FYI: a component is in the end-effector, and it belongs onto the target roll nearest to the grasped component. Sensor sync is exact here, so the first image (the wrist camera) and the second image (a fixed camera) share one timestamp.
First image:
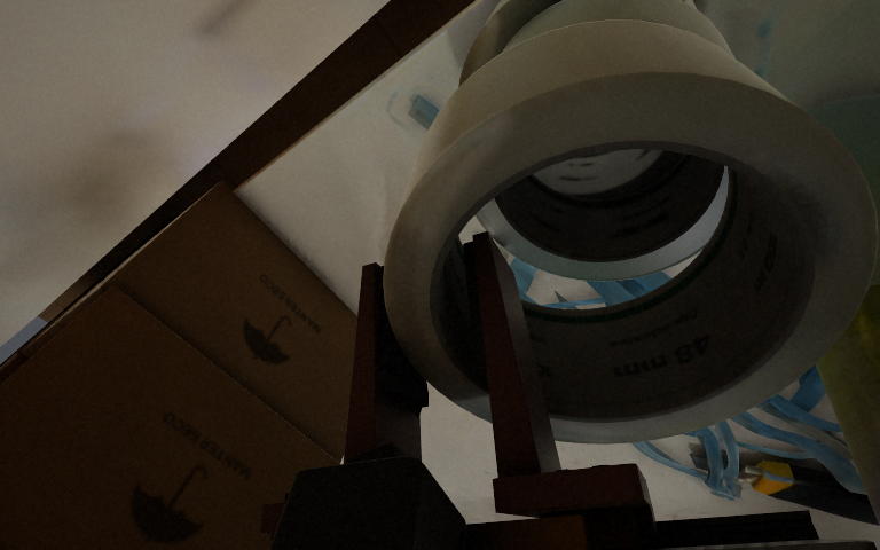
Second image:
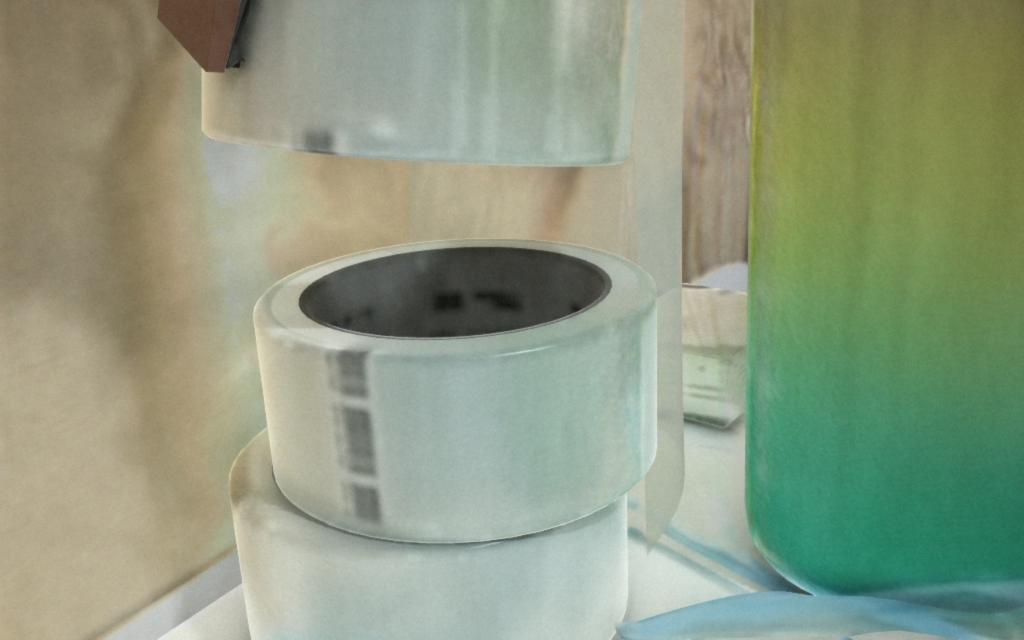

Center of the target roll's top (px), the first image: (598, 175)
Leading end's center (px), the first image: (584, 211)
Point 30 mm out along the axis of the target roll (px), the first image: (596, 221)
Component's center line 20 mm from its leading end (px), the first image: (593, 248)
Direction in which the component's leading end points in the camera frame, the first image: [0.11, -0.61, 0.79]
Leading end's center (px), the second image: (419, 146)
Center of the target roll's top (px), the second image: (455, 286)
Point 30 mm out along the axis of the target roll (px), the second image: (448, 173)
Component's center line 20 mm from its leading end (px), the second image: (423, 66)
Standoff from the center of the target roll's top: 36 mm
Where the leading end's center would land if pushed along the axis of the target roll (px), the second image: (429, 282)
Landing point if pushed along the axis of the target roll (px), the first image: (588, 155)
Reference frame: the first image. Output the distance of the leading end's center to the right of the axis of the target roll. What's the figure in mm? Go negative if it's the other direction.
-4
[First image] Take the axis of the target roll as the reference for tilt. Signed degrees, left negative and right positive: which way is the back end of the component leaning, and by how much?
+8.6°
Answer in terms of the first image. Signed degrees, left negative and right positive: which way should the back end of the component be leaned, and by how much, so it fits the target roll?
-8.6°
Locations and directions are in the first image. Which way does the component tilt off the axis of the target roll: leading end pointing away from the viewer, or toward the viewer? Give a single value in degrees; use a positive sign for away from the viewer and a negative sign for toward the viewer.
2.5
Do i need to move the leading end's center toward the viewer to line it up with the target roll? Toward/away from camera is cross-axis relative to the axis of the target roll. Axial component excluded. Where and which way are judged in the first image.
No
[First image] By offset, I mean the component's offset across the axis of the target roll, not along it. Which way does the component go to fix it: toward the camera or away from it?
Away from the camera, 8 mm.
